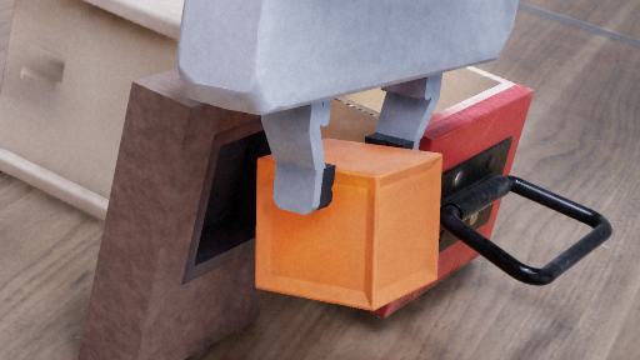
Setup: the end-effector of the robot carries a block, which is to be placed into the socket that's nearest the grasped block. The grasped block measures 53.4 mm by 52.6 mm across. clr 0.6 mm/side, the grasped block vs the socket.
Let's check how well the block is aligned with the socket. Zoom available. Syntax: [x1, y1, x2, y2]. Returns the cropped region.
[140, 30, 440, 330]
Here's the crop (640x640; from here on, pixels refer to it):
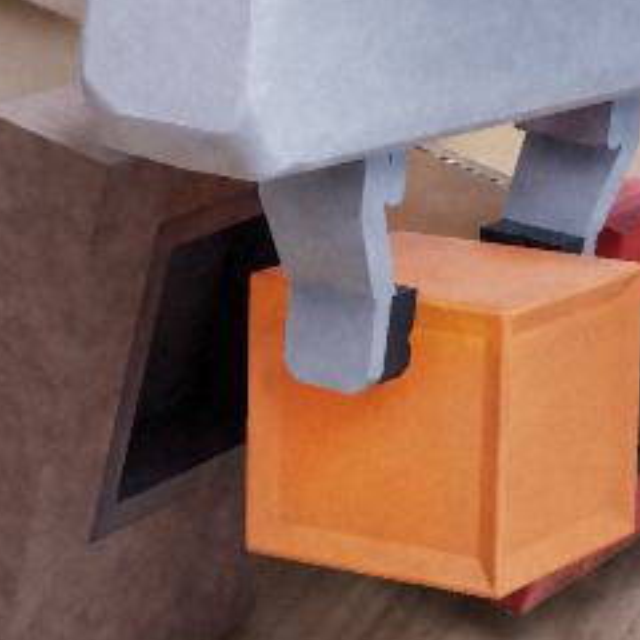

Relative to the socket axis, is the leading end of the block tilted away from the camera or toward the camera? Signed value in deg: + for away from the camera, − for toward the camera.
8

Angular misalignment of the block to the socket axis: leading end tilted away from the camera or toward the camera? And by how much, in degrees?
Away, 8 deg

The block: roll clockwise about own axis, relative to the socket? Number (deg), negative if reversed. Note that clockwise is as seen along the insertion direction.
3

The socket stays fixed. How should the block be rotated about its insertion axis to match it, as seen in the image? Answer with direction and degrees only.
counterclockwise 3 degrees

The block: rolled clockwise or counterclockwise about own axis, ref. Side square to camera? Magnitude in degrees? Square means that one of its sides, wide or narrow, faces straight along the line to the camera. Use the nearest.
Counterclockwise, 15 deg

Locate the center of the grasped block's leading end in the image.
(322, 386)

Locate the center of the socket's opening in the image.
(222, 344)

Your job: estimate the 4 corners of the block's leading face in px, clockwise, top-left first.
(247, 272), (397, 229), (391, 491), (242, 551)

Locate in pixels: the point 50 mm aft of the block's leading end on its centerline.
(555, 424)

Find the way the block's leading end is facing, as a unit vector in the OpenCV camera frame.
[-0.86, -0.13, 0.50]

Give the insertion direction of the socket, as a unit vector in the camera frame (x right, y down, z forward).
[-0.83, -0.38, 0.40]

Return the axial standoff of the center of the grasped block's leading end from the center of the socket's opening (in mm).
23.1 mm
